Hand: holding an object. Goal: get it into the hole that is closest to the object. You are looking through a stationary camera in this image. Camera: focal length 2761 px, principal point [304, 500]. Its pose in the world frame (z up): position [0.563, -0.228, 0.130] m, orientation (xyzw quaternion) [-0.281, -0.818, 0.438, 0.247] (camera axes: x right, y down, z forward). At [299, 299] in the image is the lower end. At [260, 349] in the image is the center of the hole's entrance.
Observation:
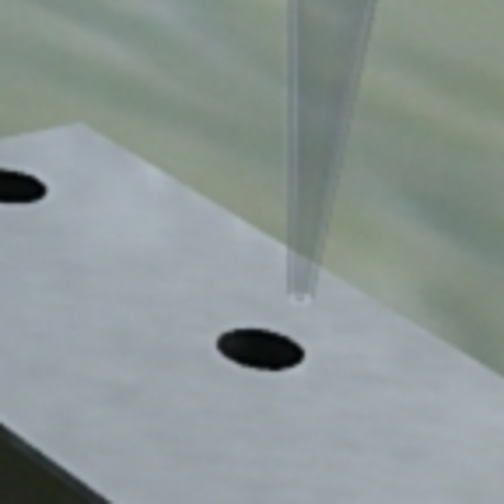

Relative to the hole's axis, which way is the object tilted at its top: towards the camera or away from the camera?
towards
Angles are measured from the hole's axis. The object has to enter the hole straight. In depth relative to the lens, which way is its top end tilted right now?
Toward the lens
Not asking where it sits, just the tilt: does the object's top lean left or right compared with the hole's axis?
left
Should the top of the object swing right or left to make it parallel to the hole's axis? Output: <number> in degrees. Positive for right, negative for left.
3
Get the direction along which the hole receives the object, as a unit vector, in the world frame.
[0.00, 0.00, -1.00]
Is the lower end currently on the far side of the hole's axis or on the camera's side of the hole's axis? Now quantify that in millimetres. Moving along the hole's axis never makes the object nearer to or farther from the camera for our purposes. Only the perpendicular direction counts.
camera's side, 6 mm
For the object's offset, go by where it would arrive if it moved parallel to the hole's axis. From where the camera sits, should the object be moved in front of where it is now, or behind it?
behind
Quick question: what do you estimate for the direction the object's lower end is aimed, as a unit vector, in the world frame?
[-0.12, -0.03, -0.99]
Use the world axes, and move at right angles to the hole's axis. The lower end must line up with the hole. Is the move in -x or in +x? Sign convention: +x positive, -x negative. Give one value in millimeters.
-3
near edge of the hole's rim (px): [256, 369]
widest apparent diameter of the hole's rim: 89 px
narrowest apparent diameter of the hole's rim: 40 px
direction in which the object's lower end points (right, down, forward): [-0.09, 0.81, 0.58]
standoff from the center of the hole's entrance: 8 mm
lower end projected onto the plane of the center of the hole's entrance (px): [283, 389]
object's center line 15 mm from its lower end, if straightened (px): [331, 118]
